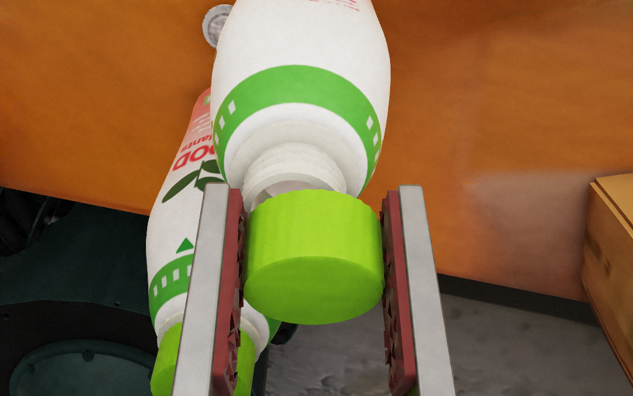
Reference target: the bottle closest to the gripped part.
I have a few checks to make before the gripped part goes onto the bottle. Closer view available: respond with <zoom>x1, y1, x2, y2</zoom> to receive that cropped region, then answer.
<zoom>180, 120, 440, 380</zoom>
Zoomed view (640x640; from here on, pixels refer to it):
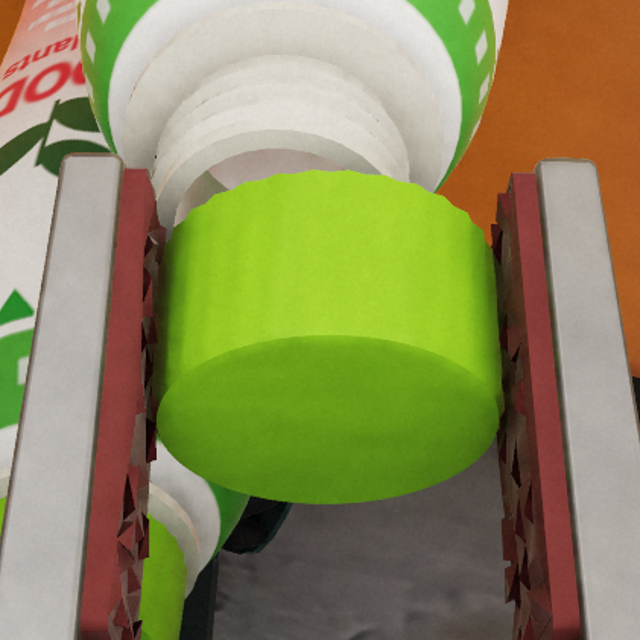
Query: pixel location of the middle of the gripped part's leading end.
(327, 276)
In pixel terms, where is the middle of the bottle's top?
(278, 235)
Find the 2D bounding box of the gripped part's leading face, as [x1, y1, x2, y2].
[160, 169, 493, 364]
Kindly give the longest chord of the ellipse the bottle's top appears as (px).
253
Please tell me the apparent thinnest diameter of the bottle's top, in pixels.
200
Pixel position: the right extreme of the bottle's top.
(406, 239)
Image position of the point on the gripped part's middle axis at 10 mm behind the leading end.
(327, 368)
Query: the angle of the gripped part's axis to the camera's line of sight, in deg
55
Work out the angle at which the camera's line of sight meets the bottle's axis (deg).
37
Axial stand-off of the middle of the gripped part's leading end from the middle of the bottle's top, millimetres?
6.5 mm
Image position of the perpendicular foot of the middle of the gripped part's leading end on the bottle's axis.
(276, 277)
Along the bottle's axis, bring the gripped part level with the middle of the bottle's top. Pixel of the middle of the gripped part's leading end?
(327, 235)
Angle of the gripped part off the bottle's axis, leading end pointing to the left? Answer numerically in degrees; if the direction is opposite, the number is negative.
1
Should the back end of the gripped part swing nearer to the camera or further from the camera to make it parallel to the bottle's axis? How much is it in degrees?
16° nearer
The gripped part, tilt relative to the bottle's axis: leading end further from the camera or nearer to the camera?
Nearer
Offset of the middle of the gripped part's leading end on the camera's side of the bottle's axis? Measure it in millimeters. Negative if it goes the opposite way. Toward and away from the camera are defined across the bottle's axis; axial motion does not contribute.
0.3
